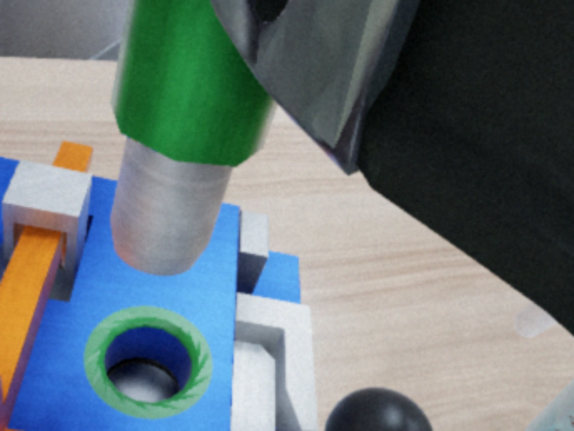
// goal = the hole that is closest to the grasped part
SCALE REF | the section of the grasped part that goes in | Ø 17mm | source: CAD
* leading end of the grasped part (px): (155, 250)
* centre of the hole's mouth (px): (149, 358)
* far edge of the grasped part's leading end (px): (161, 226)
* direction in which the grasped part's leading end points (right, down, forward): [-0.27, 0.79, 0.55]
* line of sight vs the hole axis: 32°
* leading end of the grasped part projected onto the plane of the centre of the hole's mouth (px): (132, 350)
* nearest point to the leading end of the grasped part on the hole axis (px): (176, 259)
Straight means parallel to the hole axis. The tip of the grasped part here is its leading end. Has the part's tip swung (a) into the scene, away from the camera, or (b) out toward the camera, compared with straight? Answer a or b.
b
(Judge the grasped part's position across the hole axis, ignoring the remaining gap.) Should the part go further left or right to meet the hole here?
right
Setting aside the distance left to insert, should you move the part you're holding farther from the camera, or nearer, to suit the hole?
Nearer
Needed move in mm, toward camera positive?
1 mm
